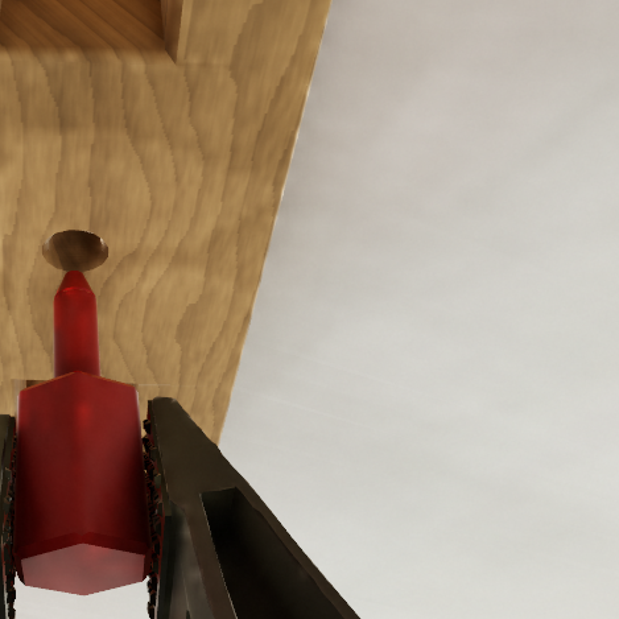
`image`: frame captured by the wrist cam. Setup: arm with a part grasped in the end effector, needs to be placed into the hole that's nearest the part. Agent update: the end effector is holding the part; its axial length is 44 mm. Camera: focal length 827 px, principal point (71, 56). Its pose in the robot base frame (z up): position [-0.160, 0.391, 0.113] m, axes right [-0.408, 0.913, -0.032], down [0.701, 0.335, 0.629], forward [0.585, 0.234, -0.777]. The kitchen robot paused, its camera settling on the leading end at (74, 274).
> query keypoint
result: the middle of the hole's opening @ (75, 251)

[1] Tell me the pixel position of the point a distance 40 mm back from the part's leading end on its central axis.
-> (82, 536)
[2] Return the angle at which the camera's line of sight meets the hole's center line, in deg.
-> 52 deg
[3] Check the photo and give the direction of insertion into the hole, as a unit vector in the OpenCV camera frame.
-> [0.03, -0.63, 0.78]
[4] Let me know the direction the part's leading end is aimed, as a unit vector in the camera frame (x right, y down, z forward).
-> [-0.02, -0.63, 0.77]
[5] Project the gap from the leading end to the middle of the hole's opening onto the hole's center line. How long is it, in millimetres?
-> 2.4 mm
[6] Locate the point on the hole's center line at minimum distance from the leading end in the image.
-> (74, 263)
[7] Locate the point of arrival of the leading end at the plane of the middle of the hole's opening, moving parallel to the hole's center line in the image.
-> (74, 263)
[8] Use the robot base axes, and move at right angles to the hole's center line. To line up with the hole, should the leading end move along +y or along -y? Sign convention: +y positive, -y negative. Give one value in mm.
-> -1.2
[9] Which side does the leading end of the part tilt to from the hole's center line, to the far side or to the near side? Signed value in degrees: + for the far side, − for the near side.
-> 0
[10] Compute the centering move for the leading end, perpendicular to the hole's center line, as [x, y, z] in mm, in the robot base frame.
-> [-2.8, -1.2, 0.0]
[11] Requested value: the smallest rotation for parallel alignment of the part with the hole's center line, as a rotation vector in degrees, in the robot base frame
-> [3, 1, 0]
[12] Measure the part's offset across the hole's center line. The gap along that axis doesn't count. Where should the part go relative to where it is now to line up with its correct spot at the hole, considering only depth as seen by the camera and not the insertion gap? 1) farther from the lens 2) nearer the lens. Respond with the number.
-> 2
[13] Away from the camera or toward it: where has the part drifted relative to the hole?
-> Away from it
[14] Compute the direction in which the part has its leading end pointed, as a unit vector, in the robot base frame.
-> [0.02, -0.05, -1.00]
